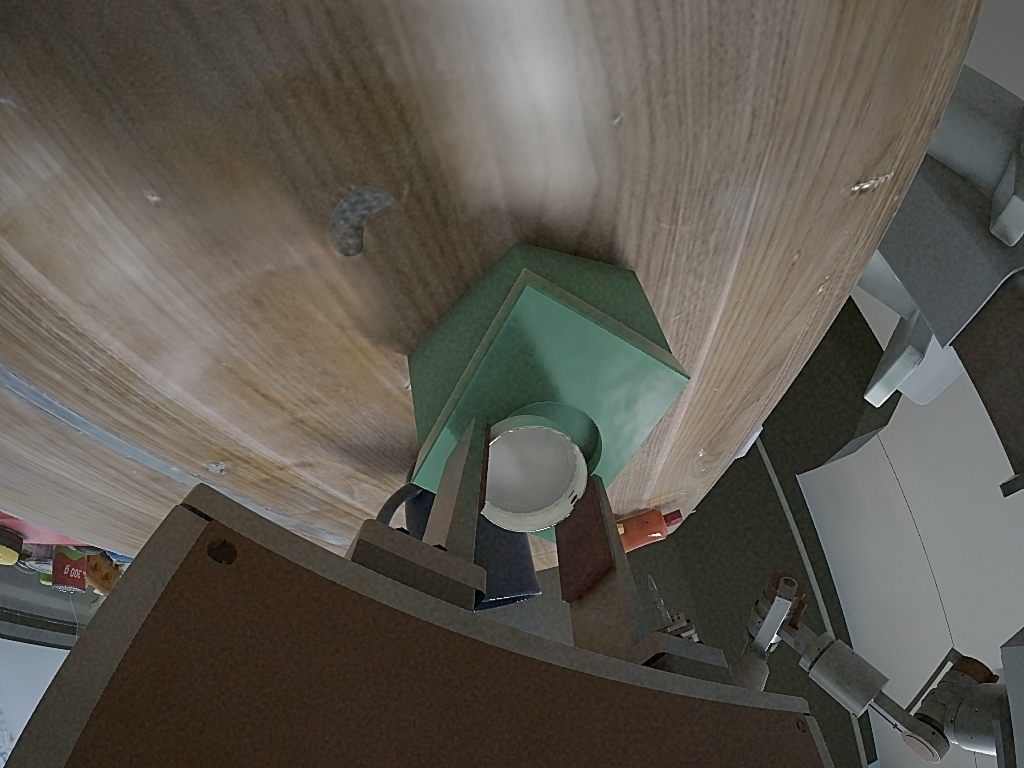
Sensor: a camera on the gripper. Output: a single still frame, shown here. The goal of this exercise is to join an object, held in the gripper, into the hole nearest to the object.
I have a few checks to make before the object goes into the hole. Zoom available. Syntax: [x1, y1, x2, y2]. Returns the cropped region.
[400, 320, 670, 590]
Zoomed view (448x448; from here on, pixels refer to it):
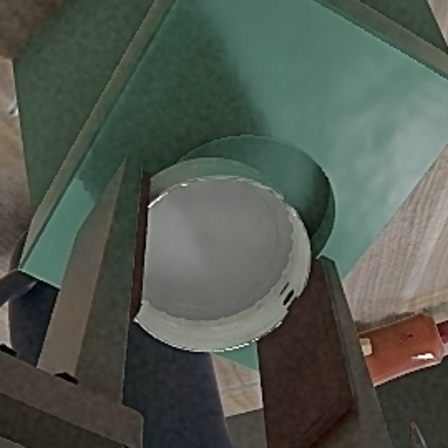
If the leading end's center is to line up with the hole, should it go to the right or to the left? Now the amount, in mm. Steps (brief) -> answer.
Leading end at (206, 241), hole at (244, 217)
Gap along the axis ≈ 8.6 mm
Pushed straight in, it lands at (205, 219)
Its miss has a component of 39.0 px to the left
Scale that way ≈ 4.52 px/mm
Offset = 39.0 / 4.52 = 8.6 mm
Answer: 8.6 mm right
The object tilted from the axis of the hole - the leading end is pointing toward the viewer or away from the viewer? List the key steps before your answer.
Leading end at (206, 241)
10 mm back along its center line: (213, 260)
If it were straight, that would be at (207, 268)
The difference has a component of 6.8 px toward the viewer
At about 4.01 px/mm, that's 6.8 / 4.01 = 1.7 mm
Its rear end leans asin(1.7 / 10) = 10° that way, so its leading end points away from the viewer
Answer: away
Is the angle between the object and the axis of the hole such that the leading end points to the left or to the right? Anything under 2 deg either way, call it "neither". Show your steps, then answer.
Leading end at (206, 241)
10 mm back along its center line: (213, 260)
If it were straight, that would be at (207, 268)
The difference has a component of 6.2 px to the right
At about 4.96 px/mm, that's 6.2 / 4.96 = 1.2 mm
Its rear end leans asin(1.2 / 10) = 7° that way, so its leading end points to the left
Answer: left
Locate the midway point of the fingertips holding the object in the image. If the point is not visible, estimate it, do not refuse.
(207, 251)
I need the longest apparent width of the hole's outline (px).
184
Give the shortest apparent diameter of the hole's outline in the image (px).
154
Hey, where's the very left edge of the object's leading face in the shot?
(117, 252)
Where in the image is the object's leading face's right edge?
(293, 228)
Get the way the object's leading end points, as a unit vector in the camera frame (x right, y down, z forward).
[-0.11, -0.24, 0.96]
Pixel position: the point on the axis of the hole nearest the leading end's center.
(246, 239)
